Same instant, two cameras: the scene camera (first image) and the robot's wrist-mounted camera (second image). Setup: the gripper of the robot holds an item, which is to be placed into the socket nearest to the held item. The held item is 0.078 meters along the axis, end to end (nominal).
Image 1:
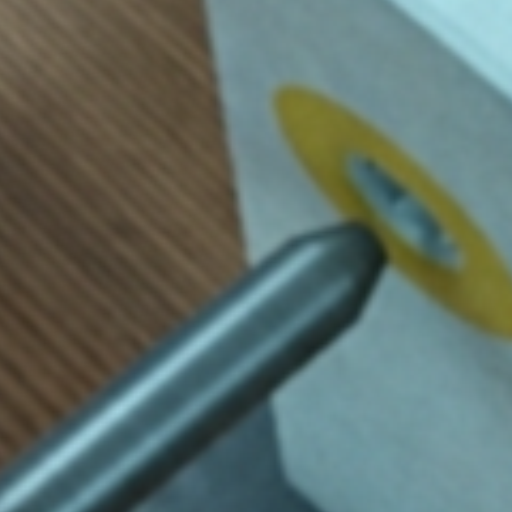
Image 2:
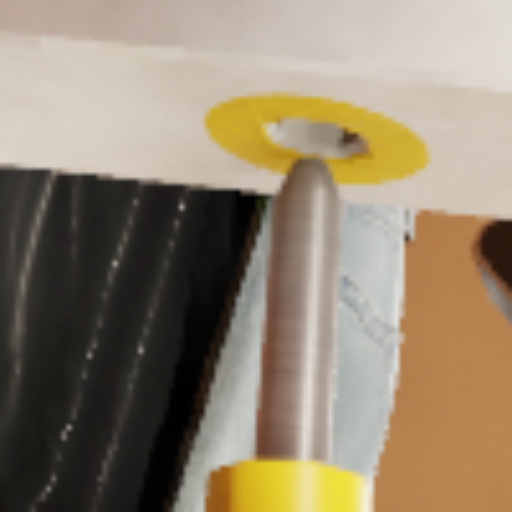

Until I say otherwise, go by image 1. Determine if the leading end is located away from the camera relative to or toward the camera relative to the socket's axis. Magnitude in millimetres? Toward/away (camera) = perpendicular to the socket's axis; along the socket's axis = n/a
0 mm
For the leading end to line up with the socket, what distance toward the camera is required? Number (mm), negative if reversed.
0
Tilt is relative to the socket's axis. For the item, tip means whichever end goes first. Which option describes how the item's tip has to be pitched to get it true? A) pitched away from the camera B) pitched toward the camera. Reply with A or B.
B
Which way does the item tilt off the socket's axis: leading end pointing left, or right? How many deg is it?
right, 6°
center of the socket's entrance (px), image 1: [399, 213]
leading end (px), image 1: [372, 240]
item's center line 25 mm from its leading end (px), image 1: [109, 456]
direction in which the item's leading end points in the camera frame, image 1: [0.73, -0.58, 0.36]
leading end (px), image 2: [310, 163]
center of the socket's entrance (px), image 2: [316, 140]
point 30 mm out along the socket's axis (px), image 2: [273, 400]
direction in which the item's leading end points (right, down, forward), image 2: [0.07, -0.87, 0.48]
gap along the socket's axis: 3 mm
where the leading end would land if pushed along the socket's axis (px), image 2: [314, 140]
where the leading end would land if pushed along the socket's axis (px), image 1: [398, 212]
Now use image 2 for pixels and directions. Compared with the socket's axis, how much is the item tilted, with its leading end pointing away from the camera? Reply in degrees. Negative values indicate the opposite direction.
6
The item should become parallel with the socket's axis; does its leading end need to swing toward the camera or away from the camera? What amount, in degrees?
toward, 6°
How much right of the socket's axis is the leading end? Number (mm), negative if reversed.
0
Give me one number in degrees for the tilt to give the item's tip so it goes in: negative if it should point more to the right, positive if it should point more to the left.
-5°
